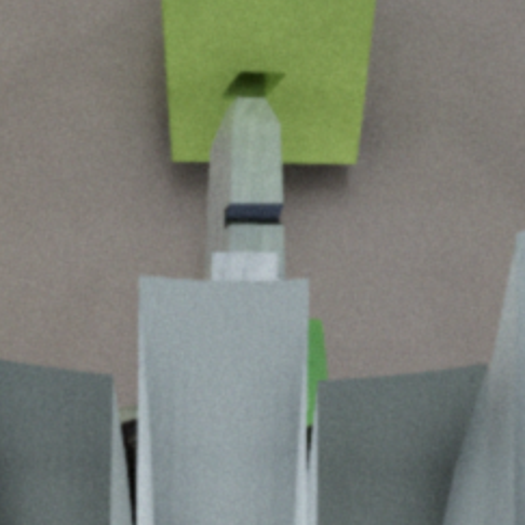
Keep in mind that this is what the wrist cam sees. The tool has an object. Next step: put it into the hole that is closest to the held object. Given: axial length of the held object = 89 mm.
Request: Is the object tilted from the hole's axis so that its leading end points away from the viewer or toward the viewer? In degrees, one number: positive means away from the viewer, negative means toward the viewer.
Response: +7.0
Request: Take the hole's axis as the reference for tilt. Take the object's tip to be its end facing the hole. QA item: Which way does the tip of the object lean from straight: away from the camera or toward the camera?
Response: The tip leans 7.0° away from the camera.
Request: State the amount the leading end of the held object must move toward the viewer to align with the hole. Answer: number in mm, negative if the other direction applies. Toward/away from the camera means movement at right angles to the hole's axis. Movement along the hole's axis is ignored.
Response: -4.9
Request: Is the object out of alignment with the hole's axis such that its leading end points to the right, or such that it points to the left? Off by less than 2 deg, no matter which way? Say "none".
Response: none
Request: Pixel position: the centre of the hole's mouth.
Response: (252, 85)
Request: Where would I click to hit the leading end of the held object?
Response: (245, 104)
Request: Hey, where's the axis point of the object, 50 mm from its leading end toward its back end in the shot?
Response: (244, 260)
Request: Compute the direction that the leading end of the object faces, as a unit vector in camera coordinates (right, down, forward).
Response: [0.03, -0.75, 0.66]
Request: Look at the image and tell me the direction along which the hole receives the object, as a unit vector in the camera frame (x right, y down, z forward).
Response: [0.03, -0.82, 0.57]
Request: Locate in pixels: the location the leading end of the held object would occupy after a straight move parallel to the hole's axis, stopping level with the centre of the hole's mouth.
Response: (245, 70)
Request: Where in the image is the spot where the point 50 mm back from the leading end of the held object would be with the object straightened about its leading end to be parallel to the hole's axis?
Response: (242, 281)
